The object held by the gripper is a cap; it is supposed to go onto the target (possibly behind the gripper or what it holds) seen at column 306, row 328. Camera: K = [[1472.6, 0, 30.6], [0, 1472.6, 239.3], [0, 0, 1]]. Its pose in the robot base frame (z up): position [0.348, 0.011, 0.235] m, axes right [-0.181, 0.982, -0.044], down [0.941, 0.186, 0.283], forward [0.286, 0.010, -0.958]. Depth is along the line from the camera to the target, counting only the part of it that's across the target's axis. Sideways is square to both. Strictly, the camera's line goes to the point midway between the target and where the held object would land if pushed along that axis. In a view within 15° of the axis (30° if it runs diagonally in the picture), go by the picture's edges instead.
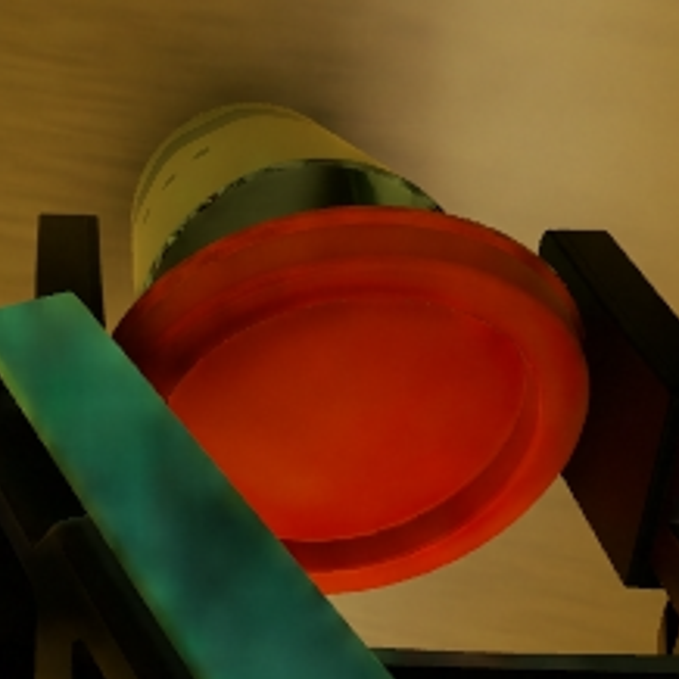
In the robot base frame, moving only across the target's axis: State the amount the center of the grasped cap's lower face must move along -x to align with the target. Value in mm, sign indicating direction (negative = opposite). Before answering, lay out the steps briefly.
Move right ≈ 0.0 mm, along [-0.55, 0.83, 0.00]
Move to the far side ≈ 5.4 mm, along [0.83, 0.55, 0.00]
x: 0.0 × -0.55 + 5.4 × 0.83 = 4.5 mm
So: -4.5
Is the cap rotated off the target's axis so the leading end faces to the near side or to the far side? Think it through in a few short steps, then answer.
If it were straight, the cap would be seen about 24° from end-on
It's seen about 45° from end-on
Its tail end leans 45 - 24 = 21° to the far side, so its leading end points to the near side
So: Near side
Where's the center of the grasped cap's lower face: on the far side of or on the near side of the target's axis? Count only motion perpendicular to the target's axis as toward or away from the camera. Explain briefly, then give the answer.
Leading end at (332,393), target at (306,328)
Gap along the axis ≈ 34.4 mm
Pushed straight on, it lands at (291,292)
Its miss has a component of 39.2 px to the near side
Scale that way ≈ 7.24 px/mm
Offset = 39.2 / 7.24 = 5.4 mm
So: Near side
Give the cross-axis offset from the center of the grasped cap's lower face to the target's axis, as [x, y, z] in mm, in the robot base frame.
[4.5, 3.0, 0.0]
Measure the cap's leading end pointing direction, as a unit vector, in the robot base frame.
[-0.35, -0.12, -0.93]
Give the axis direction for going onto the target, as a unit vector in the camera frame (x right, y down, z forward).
[0.04, -0.28, 0.96]
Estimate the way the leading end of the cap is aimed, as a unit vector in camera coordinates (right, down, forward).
[-0.01, -0.61, 0.79]
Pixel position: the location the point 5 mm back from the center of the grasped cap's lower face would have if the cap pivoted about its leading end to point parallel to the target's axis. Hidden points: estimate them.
(339,412)
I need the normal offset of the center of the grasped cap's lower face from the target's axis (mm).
5.4 mm
